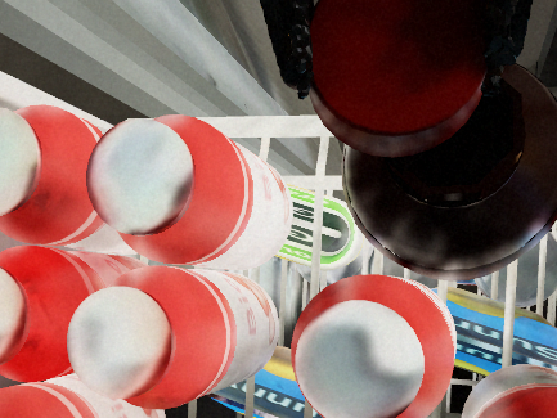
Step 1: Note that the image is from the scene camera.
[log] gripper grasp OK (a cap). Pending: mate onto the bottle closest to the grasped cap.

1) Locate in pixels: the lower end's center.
[395, 68]
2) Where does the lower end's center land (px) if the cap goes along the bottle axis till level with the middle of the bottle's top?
[397, 74]
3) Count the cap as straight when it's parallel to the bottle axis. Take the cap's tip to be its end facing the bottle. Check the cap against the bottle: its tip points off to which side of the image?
Left
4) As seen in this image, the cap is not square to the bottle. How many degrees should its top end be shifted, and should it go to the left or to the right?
5 degrees, to the left
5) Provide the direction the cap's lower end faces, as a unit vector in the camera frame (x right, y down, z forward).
[0.22, -0.04, 0.98]
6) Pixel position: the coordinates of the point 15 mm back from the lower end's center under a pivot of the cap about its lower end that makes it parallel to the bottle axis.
[387, 42]
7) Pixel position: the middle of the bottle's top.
[452, 129]
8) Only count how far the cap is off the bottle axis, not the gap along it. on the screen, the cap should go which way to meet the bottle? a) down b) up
a
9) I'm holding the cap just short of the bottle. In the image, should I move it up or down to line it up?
down
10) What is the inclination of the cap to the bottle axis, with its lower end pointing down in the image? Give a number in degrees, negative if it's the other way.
-1
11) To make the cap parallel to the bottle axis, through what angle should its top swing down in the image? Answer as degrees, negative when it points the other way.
-1
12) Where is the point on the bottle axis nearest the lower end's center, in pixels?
[452, 124]
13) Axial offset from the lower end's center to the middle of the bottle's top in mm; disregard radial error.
Hard to tell when looking along the axis: probably 0 to 13 mm. A look from the side would settle it.
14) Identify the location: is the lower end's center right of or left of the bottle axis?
left
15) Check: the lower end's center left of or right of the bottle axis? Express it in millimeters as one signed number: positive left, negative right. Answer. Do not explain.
9.6
